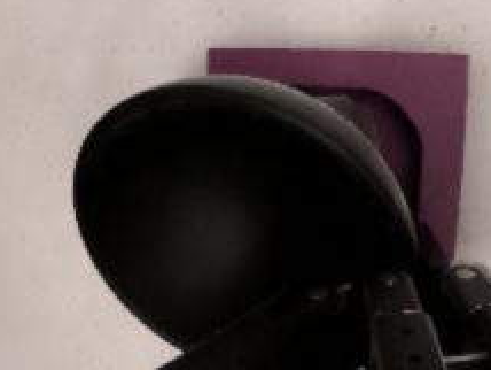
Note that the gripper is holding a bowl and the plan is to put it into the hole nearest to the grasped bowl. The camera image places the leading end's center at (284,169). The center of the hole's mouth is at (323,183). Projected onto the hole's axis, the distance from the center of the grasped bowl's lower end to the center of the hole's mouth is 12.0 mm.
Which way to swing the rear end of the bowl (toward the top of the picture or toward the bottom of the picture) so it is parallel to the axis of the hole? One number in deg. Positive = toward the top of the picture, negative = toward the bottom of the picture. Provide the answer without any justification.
18
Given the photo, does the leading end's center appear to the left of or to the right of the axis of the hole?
Left
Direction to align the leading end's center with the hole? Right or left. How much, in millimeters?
Right, 13.6 mm
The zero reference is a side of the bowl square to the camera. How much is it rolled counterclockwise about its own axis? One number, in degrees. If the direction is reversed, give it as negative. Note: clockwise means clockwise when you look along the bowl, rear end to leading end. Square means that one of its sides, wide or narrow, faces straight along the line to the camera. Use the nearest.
27
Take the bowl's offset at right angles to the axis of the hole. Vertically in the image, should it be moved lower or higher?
Lower
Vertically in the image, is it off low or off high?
High
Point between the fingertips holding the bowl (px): (396,249)
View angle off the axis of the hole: 21°
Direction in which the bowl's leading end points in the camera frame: [0.25, -0.43, 0.87]
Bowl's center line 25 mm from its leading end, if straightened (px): (261,184)
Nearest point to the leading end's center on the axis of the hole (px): (315,190)
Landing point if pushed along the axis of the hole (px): (293,163)
